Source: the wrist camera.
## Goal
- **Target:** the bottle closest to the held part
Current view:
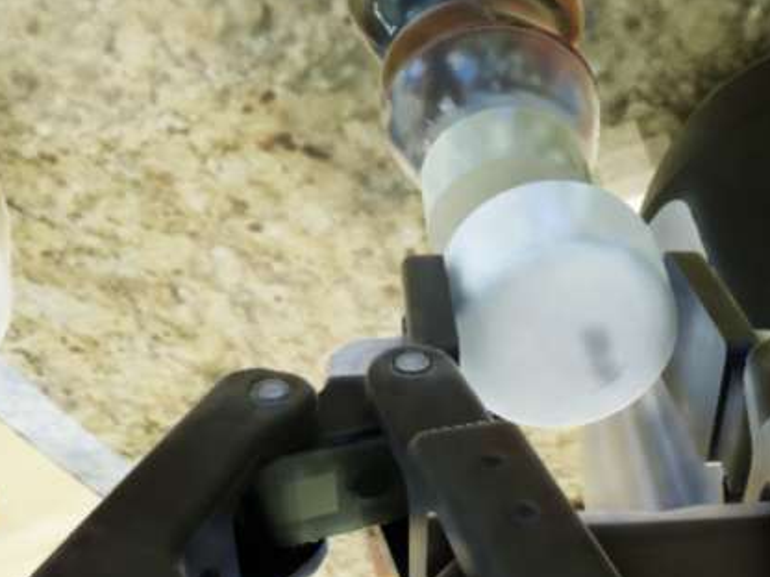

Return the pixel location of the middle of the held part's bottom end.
[550, 281]
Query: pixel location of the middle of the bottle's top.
[514, 226]
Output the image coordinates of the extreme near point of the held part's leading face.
[528, 182]
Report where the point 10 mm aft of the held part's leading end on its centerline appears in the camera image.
[557, 311]
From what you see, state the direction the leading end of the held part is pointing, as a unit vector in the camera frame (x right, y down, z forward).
[0.01, -0.55, 0.83]
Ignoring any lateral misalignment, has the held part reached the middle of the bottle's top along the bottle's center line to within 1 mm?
no
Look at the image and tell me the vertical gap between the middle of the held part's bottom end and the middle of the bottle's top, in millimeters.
19.9 mm
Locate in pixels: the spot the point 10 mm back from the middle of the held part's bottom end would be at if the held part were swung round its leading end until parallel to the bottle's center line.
[559, 322]
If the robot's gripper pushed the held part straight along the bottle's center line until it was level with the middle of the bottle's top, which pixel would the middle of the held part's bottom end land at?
[533, 210]
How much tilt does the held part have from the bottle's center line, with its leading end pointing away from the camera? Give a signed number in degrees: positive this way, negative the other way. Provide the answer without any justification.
15
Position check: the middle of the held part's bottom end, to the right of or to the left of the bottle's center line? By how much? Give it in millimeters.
right, 4.4 mm
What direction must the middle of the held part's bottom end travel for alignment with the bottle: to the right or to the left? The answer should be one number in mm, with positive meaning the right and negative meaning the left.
-4.4
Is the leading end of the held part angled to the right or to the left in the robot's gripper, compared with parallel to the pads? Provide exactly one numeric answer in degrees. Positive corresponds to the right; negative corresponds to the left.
1
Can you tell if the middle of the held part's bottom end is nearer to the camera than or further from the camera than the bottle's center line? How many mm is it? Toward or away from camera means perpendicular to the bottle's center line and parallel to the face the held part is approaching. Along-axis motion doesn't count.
nearer, 3.1 mm
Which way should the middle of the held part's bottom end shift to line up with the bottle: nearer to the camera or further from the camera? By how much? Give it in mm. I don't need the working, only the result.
further, 3.1 mm
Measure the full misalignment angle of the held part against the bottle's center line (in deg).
15°
